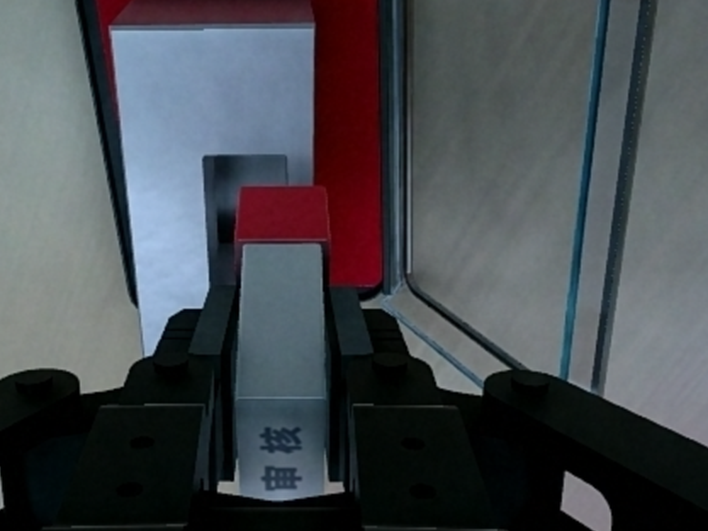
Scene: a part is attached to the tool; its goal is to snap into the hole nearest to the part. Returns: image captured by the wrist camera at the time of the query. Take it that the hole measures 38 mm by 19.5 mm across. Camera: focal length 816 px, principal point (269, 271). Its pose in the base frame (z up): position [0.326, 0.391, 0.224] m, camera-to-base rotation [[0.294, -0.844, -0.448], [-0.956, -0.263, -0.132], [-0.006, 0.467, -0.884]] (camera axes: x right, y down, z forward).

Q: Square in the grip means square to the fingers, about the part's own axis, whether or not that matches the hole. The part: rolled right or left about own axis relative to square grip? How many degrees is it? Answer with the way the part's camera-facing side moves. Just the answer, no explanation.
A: 0°
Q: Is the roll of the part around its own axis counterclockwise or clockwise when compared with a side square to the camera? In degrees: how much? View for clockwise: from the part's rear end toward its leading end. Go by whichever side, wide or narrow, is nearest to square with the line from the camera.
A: 1° counterclockwise
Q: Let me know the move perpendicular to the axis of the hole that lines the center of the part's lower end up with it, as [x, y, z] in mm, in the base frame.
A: [-2.2, 8.3, 0.0]
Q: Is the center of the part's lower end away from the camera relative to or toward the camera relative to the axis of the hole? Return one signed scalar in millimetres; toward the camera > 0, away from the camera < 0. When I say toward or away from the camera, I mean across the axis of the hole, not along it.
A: -0.1
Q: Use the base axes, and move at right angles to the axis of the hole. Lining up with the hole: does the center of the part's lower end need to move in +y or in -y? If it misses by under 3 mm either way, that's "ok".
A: +y
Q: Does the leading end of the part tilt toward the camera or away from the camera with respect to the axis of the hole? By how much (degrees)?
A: 6° toward
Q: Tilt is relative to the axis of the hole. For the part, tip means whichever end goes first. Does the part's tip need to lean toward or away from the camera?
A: It needs to lean away from the camera.
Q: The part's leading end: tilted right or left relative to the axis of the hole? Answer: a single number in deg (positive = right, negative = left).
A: 1
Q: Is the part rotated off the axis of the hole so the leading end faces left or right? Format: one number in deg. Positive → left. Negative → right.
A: -1
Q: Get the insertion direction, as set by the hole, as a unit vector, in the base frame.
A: [0.00, 0.00, -1.00]
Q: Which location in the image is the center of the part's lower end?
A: (283, 258)
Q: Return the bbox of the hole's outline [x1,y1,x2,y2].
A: [201, 154, 288, 299]
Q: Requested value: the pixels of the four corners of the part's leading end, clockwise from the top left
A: (239, 185), (326, 185), (322, 324), (245, 324)
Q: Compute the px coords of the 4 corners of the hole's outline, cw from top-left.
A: (201, 155), (287, 154), (288, 299), (210, 299)
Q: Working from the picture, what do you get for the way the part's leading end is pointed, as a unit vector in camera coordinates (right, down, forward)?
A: [0.02, -0.55, 0.83]
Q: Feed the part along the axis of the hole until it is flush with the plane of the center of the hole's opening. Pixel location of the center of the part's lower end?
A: (282, 231)
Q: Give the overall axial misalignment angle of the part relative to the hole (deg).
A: 6
